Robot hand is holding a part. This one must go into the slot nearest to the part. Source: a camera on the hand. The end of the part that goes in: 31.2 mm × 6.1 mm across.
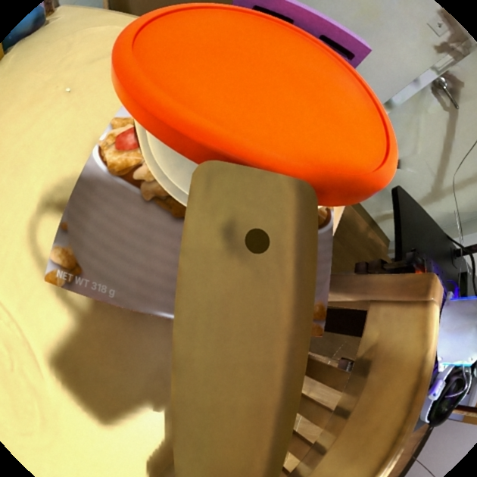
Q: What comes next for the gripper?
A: Swing the part's rear end 7 degrees left and 2 degrees up in the image, pivoting on its leading end. Twist it 4 degrees clockwise, as seen from its rear end. Move the part 13.2 mm left. Then slide it straight in.
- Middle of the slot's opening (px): [272, 16]
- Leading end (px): [258, 175]
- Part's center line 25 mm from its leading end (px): [251, 279]
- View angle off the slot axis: 13 degrees

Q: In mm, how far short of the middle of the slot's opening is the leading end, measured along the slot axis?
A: Unclear from nearly end-on: about 162 to 184 mm. A side view would help.
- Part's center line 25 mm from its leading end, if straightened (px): [237, 276]
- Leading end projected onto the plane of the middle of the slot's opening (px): [289, 18]
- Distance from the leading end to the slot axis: 13.2 mm
